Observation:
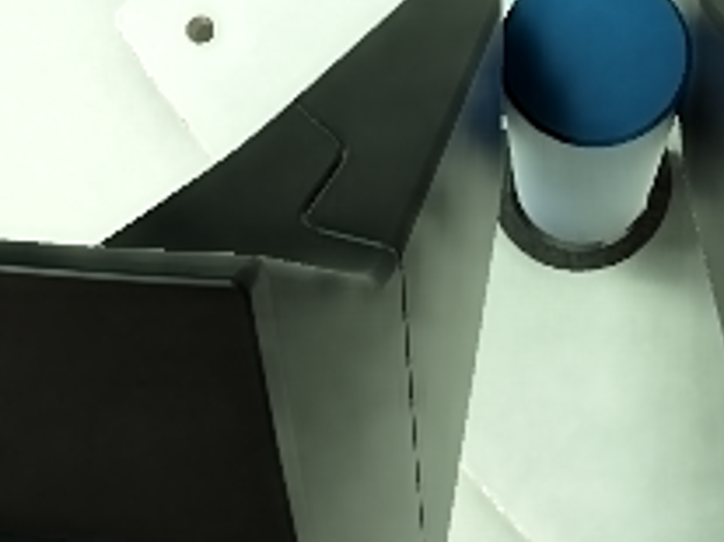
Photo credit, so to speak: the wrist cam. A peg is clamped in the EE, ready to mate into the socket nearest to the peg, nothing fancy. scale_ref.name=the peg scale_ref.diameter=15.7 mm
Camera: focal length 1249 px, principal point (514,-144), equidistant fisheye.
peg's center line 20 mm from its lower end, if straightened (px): (586,155)
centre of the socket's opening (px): (580,180)
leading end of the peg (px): (582,178)
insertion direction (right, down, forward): [0.03, 0.37, 0.93]
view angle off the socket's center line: 7 degrees
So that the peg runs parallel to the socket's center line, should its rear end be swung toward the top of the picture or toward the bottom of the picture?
down
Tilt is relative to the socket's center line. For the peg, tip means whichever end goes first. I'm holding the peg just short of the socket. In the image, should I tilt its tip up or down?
Up
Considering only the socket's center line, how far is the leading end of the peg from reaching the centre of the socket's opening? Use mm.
Can't tell exactly when looking along the axis: about 1 to 17 mm. A side view would settle it.
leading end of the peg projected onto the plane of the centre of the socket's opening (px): (582,181)
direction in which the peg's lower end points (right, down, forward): [0.03, 0.45, 0.89]
